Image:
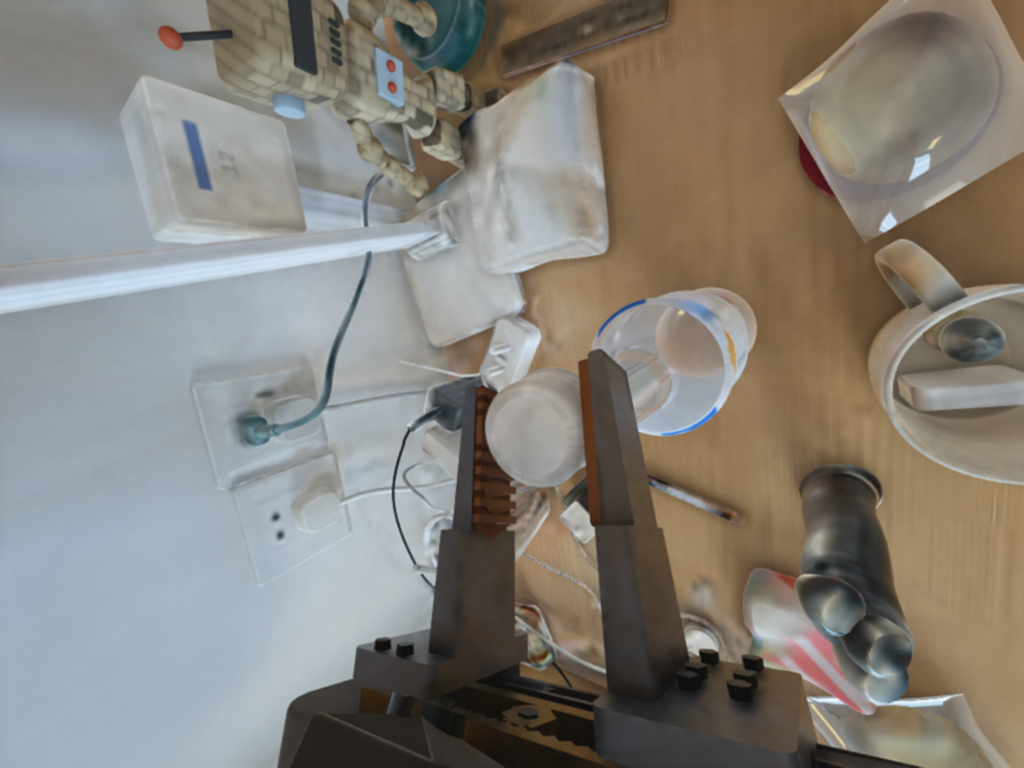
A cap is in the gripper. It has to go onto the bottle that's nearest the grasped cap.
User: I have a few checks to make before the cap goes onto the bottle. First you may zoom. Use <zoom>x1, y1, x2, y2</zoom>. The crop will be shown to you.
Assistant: <zoom>420, 260, 680, 520</zoom>
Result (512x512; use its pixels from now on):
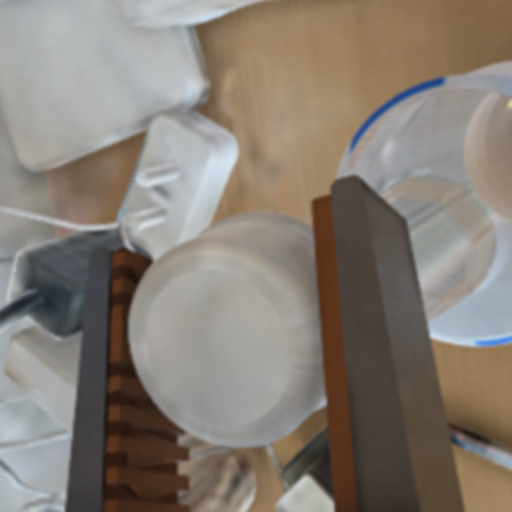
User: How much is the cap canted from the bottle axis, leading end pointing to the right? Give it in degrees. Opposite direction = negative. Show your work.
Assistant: Leading end at (267, 313)
10 mm back along its center line: (238, 332)
If it were straight, that would be at (233, 334)
The difference has a component of 4.8 px to the right
At about 6.65 px/mm, that's 4.8 / 6.65 = 0.7 mm
Its rear end leans asin(0.7 / 10) = 4° that way, so its leading end points to the left
Answer: -4
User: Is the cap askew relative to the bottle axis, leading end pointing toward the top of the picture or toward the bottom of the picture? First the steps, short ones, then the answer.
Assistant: Leading end at (267, 313)
10 mm back along its center line: (238, 332)
If it were straight, that would be at (233, 334)
The difference has a component of 3.1 px toward the top of the picture
At about 6.93 px/mm, that's 3.1 / 6.93 = 0.4 mm
Its rear end leans asin(0.4 / 10) = 2° that way, so its leading end points toward the bottom of the picture
Answer: down
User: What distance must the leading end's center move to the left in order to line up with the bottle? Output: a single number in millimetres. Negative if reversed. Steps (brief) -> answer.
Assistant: Leading end at (267, 313), bottle at (407, 256)
Gap along the axis ≈ 36.6 mm
Pushed straight on, it lands at (359, 255)
Its miss has a component of 48.3 px to the left
Scale that way ≈ 5.45 px/mm
Offset = 48.3 / 5.45 = 8.9 mm
Answer: -8.9
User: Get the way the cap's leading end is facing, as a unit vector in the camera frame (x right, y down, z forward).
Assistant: [0.49, -0.18, 0.85]
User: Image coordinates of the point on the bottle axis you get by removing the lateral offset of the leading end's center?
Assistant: (324, 317)
